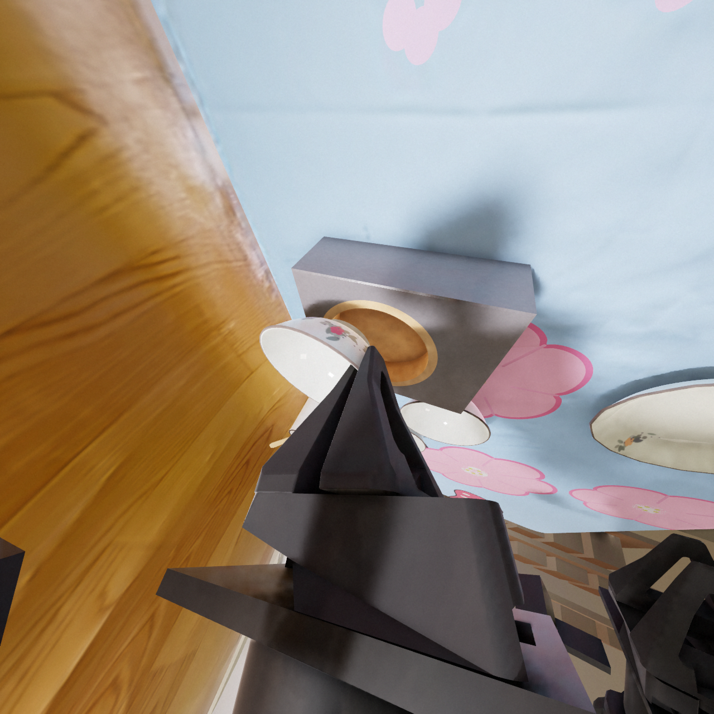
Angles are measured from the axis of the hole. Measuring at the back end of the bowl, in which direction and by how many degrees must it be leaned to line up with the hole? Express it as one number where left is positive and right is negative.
-5°

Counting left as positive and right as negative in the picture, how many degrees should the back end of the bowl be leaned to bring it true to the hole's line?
-5°

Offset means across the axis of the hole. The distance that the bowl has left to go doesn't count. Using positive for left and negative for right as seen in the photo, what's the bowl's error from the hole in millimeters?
+22.4 mm

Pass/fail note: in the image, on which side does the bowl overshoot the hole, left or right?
Left

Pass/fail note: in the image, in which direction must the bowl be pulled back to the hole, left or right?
Right

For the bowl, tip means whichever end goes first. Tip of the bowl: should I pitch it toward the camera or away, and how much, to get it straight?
Away, 3°

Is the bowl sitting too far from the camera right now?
No

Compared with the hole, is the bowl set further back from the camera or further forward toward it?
Further forward

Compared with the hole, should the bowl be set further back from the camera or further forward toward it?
Further back
